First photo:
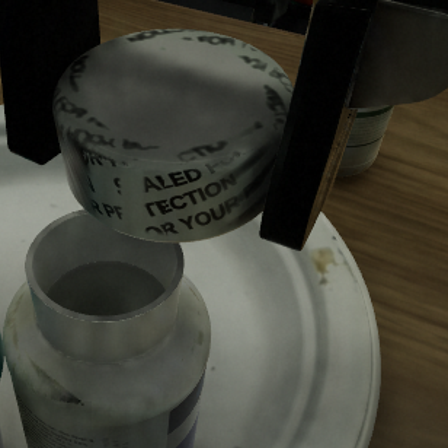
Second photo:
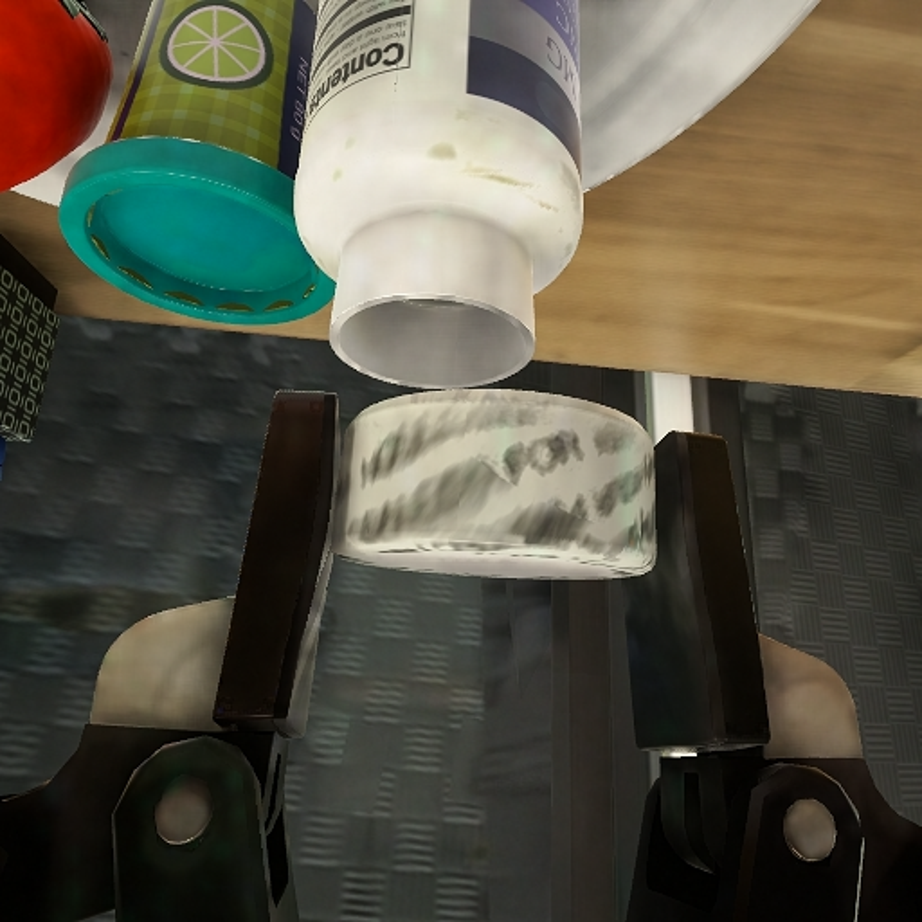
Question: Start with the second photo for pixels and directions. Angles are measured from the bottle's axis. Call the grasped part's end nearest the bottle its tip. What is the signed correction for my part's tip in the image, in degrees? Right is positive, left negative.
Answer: -2°
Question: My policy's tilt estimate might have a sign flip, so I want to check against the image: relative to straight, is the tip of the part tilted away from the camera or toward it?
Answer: The tip is tilted toward the camera.
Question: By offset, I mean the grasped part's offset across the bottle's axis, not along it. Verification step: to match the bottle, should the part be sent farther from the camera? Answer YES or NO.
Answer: YES
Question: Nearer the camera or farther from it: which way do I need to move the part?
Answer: Farther from it.
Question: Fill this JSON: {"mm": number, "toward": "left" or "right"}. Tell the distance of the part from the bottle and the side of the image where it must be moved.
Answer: {"mm": 9.7, "toward": "left"}
